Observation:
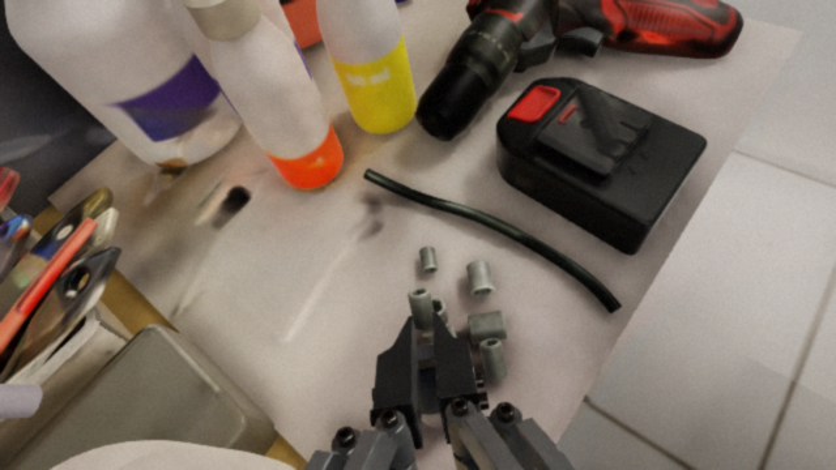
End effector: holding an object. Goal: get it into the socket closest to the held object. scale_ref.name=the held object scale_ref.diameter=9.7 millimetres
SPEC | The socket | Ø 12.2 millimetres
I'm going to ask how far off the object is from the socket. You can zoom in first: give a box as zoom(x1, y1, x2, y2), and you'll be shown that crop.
zoom(370, 250, 510, 390)
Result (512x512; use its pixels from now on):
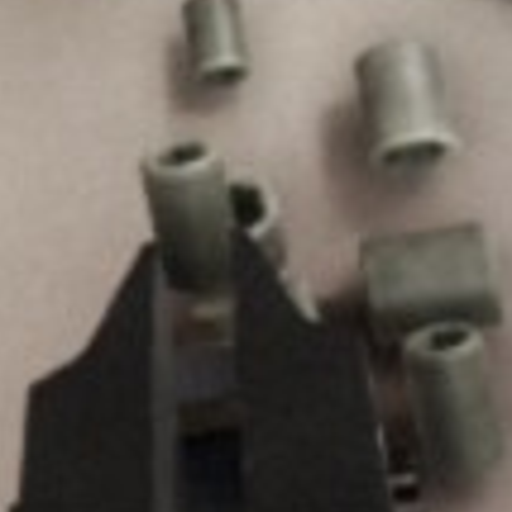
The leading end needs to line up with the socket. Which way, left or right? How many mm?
left, 2.6 mm
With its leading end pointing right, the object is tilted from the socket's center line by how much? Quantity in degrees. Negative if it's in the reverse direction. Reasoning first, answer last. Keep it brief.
Leading end at (203, 274)
10 mm back along its center line: (188, 202)
If it were straight, that would be at (187, 201)
The difference has a component of 0.9 px right
At about 8.39 px/mm, that's 0.9 / 8.39 = 0.1 mm
Its back end leans asin(0.1 / 10) = 1° that way, so its leading end points left
Answer: -1
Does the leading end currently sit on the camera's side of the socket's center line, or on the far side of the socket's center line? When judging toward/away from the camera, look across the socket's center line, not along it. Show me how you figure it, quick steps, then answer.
Leading end at (203, 274), socket at (203, 371)
Gap along the axis ≈ 7.9 mm
Pushed straight in, it lands at (216, 331)
Its miss has a component of 35.7 px away from the camera
Scale that way ≈ 4.18 px/mm
Offset = 35.7 / 4.18 = 8.5 mm
Answer: far side
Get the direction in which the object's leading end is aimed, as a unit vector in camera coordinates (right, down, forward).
[0.18, 0.93, 0.31]
